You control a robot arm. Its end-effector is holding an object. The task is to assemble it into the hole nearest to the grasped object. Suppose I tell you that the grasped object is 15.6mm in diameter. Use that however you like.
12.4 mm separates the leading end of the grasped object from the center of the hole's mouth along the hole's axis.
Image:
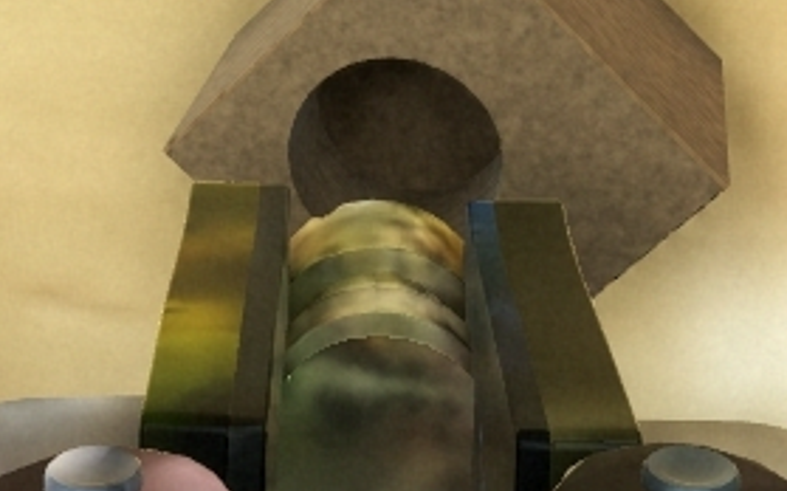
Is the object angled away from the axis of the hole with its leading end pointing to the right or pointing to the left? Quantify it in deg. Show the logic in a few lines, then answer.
Leading end at x=374, y=292
20 mm back along its center line: x=380, y=429
If it were straight, that would be at x=329, y=436
The difference has a component of 46.4 px to the right
At about 15.99 px/mm, that's 46.4 / 15.99 = 2.9 mm
Its tail end leans asin(2.9 / 20) = 8° that way, so its leading end points to the left
=> left, 8°
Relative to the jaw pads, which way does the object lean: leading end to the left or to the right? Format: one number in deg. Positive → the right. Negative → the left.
0
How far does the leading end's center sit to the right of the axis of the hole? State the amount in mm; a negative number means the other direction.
1.7
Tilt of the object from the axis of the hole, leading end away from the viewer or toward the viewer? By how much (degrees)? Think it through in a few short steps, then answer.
Leading end at x=374, y=292
20 mm back along its center line: x=380, y=429
If it were straight, that would be at x=329, y=436
The difference has a component of 20.9 px toward the viewer
At about 13.86 px/mm, that's 20.9 / 13.86 = 1.5 mm
Its tail end leans asin(1.5 / 20) = 4° that way, so its leading end points away from the viewer
=> away, 4°
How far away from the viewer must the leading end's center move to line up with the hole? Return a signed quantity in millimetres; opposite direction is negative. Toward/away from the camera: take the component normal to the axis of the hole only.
-4.8
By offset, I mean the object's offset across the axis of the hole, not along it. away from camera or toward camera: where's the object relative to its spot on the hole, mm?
away from camera, 4.8 mm
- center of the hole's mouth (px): x=394, y=159
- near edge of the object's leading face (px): x=405, y=196
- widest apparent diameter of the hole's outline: 217 px
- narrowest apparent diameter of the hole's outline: 197 px
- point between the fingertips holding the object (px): x=373, y=324
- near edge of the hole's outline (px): x=426, y=63
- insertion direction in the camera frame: [0.15, -0.31, 0.94]
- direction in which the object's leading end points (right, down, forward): [-0.01, -0.28, 0.96]
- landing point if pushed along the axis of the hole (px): x=397, y=219
